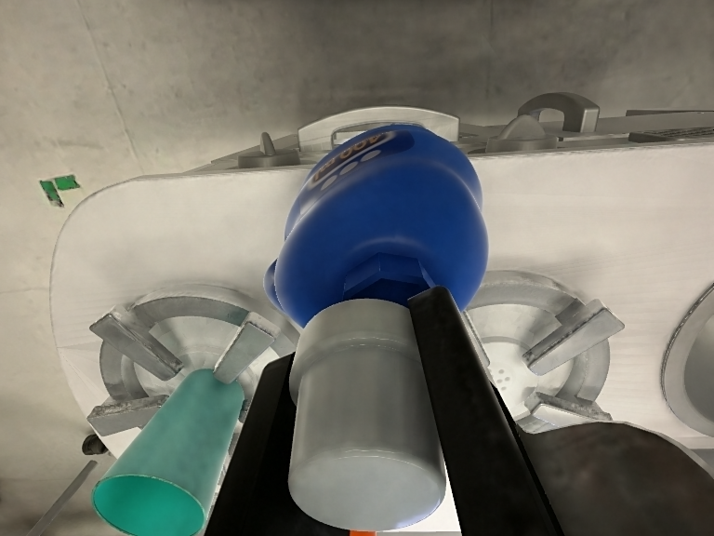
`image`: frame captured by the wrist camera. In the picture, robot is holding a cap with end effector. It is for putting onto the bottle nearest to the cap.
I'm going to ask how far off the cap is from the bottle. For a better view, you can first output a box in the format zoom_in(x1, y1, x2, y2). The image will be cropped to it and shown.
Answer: zoom_in(160, 126, 570, 536)
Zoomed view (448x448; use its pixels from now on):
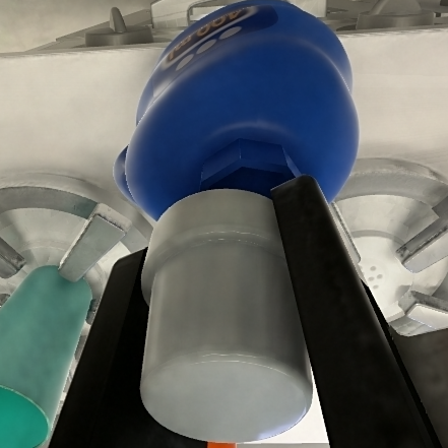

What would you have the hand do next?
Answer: Tilt the cap's rear end 6 degrees nearer to the camera, pivoting on its leading end. Shift the cap 5 mm to the right and 5 mm nearer to the camera. Then guide it straight on.
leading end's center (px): [226, 248]
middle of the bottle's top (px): [252, 210]
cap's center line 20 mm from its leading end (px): [225, 372]
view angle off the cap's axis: 45 degrees
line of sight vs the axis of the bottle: 34 degrees
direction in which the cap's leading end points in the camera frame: [0.04, -0.51, 0.86]
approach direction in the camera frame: [0.03, -0.43, 0.90]
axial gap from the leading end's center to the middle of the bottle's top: 4 mm
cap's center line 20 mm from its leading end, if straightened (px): [226, 362]
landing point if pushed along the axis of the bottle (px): [226, 234]
